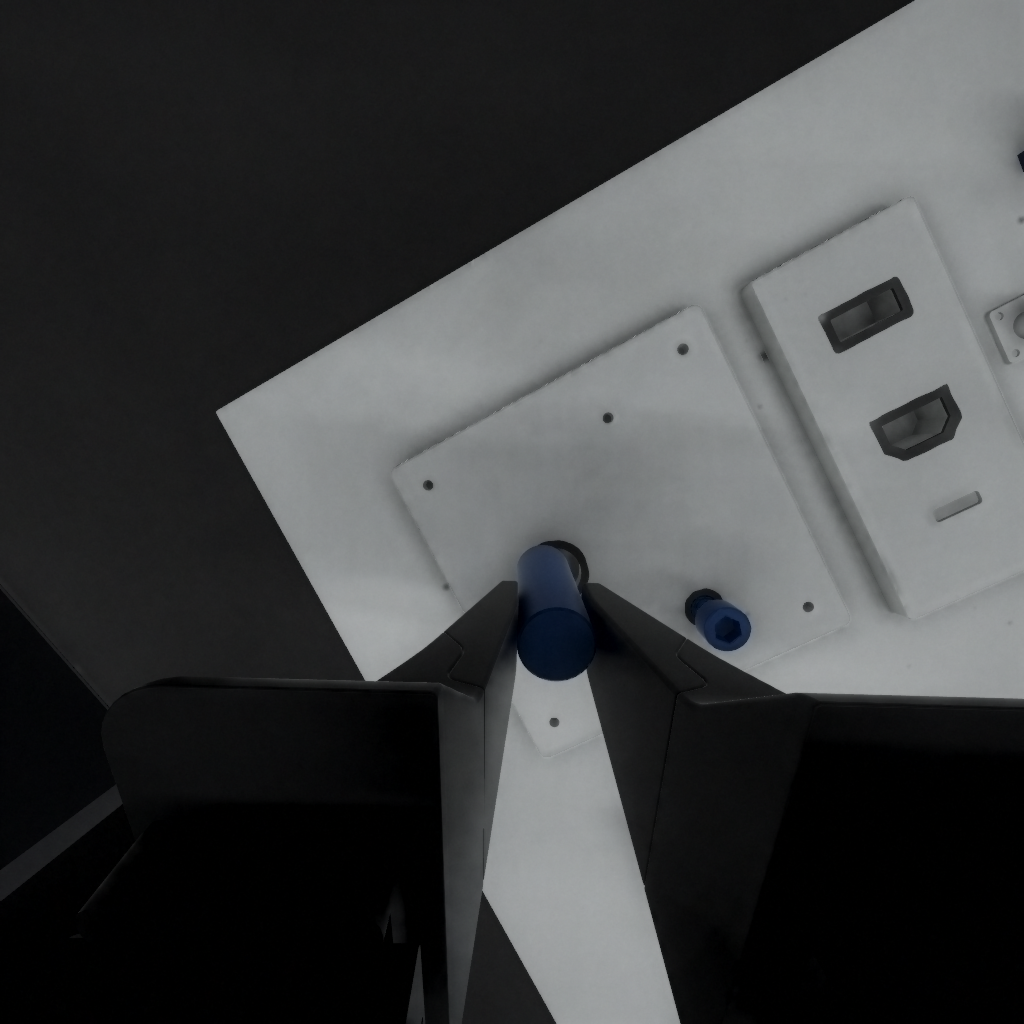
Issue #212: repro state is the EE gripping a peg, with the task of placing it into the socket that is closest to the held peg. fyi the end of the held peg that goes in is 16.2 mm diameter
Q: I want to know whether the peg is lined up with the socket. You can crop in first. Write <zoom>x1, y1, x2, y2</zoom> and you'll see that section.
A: <zoom>460, 500, 620, 660</zoom>
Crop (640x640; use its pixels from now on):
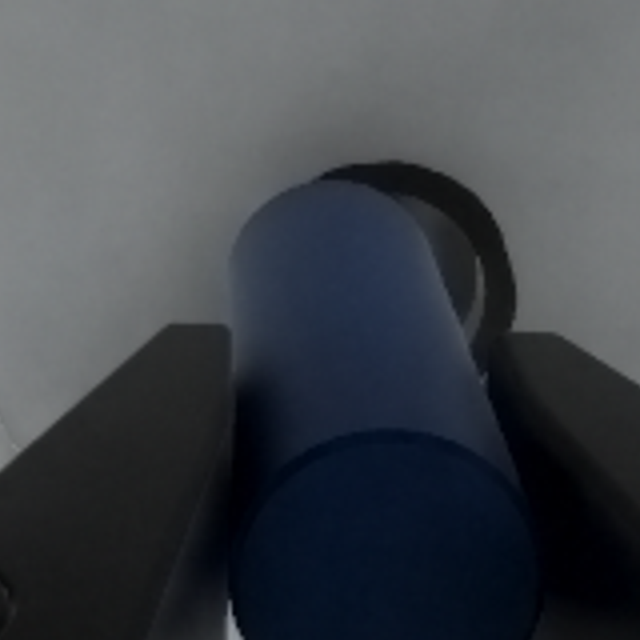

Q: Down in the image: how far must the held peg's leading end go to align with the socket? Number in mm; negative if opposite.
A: +2.9

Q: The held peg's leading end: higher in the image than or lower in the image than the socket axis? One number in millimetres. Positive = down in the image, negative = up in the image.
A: -2.9

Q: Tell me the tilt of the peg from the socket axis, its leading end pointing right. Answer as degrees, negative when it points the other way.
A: -3.3

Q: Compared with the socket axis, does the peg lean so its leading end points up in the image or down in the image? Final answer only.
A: up

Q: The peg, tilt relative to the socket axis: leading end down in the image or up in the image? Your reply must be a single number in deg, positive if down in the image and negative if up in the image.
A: -4.5
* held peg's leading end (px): [330, 278]
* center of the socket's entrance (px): [380, 295]
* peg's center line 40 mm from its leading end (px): [371, 495]
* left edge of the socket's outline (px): [274, 293]
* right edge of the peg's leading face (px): [434, 278]
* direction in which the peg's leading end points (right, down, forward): [0.01, -0.18, 0.98]
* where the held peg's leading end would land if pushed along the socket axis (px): [330, 260]
